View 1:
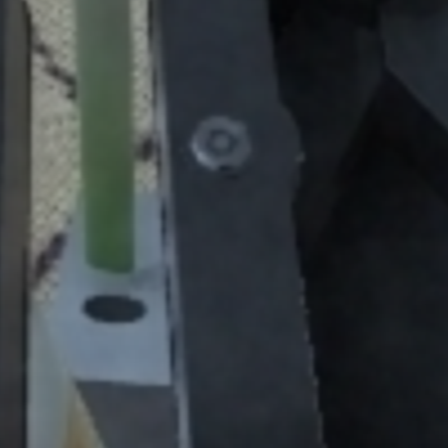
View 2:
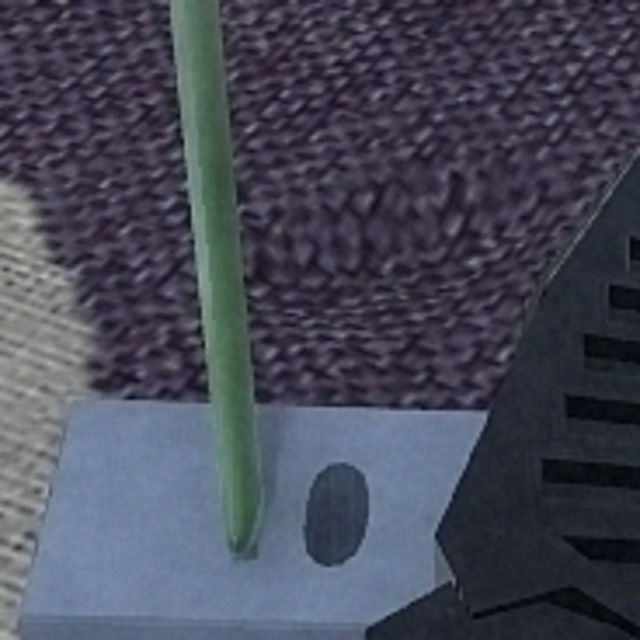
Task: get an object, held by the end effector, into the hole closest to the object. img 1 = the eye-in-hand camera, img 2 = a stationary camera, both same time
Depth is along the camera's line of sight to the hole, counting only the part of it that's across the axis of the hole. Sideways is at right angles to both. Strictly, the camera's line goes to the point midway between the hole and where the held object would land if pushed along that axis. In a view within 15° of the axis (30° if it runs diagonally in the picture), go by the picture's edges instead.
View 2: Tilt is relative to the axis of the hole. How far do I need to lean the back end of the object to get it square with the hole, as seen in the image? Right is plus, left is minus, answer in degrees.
1.8°
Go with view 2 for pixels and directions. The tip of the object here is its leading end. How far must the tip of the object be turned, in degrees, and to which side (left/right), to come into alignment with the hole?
1.8 degrees, left
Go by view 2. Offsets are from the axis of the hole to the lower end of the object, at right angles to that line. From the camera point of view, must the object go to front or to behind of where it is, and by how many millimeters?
To behind, 1.2 mm
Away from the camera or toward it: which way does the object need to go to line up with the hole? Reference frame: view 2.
away
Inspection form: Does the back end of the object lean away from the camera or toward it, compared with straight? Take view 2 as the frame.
The back end leans 11.1° away from the camera.
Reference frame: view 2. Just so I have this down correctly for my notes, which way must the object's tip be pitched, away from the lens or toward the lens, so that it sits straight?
Away
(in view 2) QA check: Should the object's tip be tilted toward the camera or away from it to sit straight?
The tip should be tilted 11.1° away from the camera.
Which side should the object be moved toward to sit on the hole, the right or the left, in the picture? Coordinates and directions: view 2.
right
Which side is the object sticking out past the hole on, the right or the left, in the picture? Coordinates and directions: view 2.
left
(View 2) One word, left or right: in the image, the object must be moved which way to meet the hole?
right
